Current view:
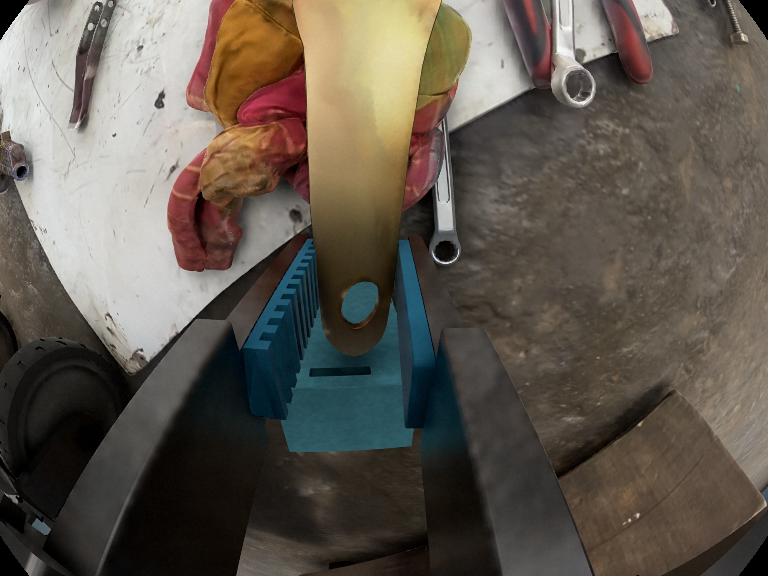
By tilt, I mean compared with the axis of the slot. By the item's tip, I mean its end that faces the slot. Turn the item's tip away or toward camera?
toward
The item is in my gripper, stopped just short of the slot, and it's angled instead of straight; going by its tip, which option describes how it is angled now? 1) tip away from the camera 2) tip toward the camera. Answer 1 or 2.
1
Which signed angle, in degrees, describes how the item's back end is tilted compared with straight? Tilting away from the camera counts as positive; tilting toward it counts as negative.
-2°
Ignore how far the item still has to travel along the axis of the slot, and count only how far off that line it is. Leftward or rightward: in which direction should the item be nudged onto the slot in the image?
Leftward
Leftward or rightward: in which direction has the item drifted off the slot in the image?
Rightward
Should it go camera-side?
No.
